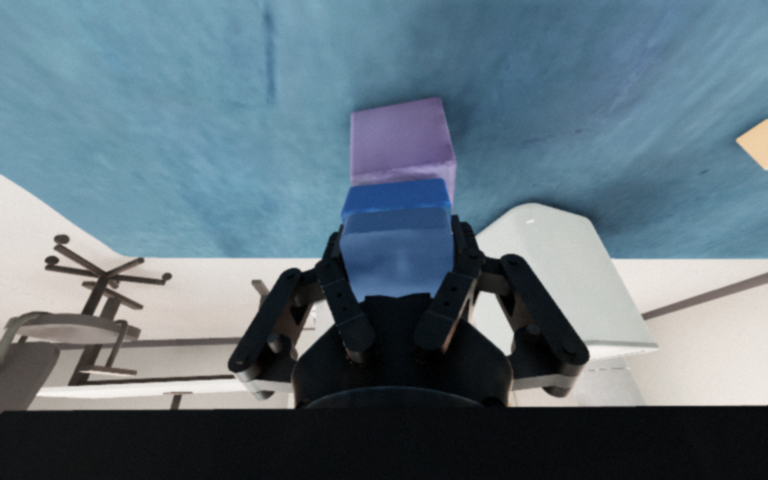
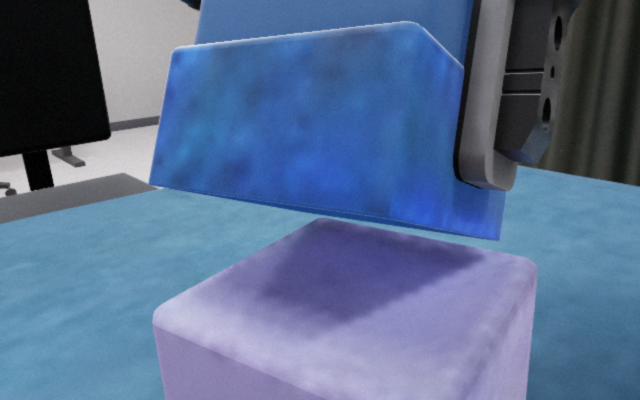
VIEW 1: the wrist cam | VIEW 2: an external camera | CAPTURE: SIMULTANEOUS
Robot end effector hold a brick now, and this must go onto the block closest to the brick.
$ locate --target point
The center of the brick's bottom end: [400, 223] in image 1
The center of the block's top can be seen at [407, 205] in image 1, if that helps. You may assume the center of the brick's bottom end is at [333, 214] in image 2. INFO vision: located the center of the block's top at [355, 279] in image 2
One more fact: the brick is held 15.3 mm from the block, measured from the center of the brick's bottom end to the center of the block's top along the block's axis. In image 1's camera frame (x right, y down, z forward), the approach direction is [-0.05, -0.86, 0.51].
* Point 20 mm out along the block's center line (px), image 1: [409, 228]
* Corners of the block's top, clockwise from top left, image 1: [350, 181], [456, 165], [451, 224], [371, 234]
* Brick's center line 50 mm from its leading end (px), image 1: [399, 270]
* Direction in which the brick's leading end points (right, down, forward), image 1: [0.05, -0.59, 0.80]
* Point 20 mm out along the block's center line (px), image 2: [353, 201]
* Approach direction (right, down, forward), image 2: [0.04, 0.95, 0.31]
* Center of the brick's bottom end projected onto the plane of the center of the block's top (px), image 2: [335, 272]
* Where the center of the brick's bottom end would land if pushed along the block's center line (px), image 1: [398, 205]

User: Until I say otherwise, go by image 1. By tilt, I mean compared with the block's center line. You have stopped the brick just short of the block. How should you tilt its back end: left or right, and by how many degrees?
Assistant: Right, 3°

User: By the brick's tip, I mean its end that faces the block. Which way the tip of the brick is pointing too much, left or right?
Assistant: It points too much to the right.

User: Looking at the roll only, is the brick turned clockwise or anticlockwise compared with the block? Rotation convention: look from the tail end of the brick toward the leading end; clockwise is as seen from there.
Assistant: Clockwise

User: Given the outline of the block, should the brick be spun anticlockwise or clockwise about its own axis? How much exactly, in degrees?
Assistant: Anticlockwise, 2°

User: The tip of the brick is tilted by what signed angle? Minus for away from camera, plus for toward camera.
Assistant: -24°

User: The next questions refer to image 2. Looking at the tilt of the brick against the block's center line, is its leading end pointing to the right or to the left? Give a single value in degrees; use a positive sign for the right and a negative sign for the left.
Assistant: -11

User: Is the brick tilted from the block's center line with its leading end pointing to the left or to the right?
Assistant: Left
